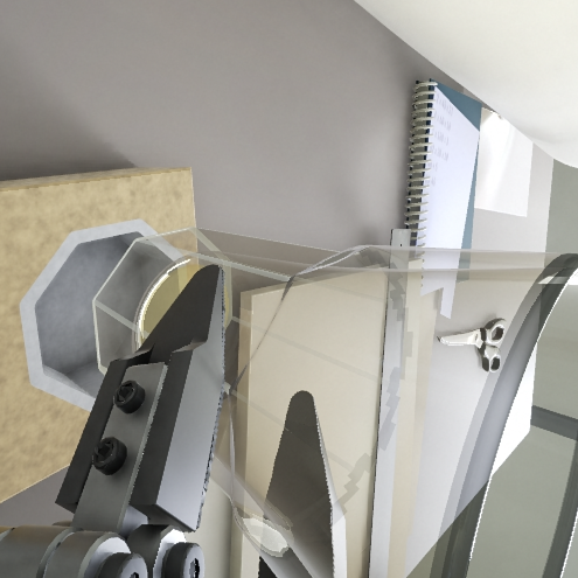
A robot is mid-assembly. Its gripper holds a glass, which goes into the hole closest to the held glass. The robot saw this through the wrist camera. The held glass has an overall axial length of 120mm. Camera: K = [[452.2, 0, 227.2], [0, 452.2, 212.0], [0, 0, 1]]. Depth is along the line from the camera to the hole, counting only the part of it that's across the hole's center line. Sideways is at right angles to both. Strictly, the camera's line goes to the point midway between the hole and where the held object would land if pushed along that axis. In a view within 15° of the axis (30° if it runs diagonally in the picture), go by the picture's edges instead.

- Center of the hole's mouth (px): (117, 313)
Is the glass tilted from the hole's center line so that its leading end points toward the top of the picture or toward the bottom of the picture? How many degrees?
Up, 3°
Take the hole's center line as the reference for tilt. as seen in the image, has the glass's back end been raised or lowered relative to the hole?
it's been lowered.
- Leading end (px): (167, 308)
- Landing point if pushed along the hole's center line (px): (132, 295)
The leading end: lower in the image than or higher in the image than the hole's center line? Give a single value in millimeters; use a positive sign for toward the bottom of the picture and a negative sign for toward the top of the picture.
-8.9
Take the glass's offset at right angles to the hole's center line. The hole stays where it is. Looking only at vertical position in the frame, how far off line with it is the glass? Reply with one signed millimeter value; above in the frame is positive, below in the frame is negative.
+8.9 mm
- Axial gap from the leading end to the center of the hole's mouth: 24.5 mm
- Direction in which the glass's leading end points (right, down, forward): [-0.67, -0.13, 0.74]
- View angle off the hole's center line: 34°
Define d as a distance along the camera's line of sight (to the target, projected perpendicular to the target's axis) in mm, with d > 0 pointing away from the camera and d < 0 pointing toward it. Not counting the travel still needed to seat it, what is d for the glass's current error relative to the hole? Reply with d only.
3.2
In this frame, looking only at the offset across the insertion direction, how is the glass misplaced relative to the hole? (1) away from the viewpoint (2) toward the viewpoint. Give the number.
1
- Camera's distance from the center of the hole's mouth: 19.2 cm
